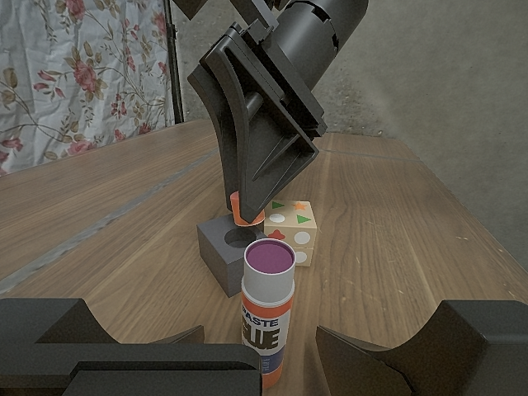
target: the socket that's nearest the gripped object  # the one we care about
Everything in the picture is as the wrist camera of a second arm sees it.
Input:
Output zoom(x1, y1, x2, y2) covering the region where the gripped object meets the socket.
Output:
zoom(190, 180, 290, 280)
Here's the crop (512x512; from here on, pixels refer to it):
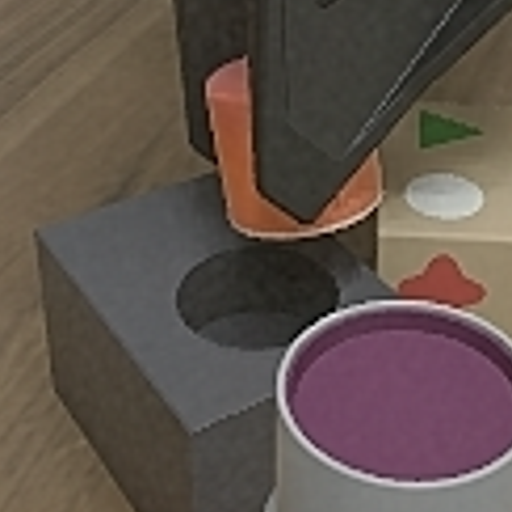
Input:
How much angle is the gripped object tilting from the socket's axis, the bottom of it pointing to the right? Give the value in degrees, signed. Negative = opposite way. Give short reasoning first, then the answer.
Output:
Bottom at (306, 204)
10 mm back along its center line: (297, 151)
If it were straight, that would be at (306, 155)
The difference has a component of 9.8 px to the left
At about 5.78 px/mm, that's 9.8 / 5.78 = 1.7 mm
Its upper end leans asin(1.7 / 10) = 10° that way, so its bottom points to the right
Answer: 10
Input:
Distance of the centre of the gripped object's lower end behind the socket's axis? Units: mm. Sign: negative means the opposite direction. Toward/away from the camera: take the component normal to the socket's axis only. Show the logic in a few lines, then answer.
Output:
Bottom at (306, 204), socket at (258, 294)
Gap along the axis ≈ 14.4 mm
Pushed straight in, it lands at (305, 269)
Its miss has a component of 24.5 px away from the viewer
Scale that way ≈ 3.49 px/mm
Offset = 24.5 / 3.49 = 7.0 mm
Answer: 7.0
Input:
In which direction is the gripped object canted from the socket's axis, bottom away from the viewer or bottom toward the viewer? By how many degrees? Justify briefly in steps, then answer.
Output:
Bottom at (306, 204)
10 mm back along its center line: (297, 151)
If it were straight, that would be at (306, 155)
The difference has a component of 5.6 px away from the viewer
At about 3.06 px/mm, that's 5.6 / 3.06 = 1.8 mm
Its upper end leans asin(1.8 / 10) = 10° that way, so its bottom points toward the viewer
Answer: 10° toward
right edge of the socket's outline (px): (339, 294)
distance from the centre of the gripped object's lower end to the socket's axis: 11.0 mm
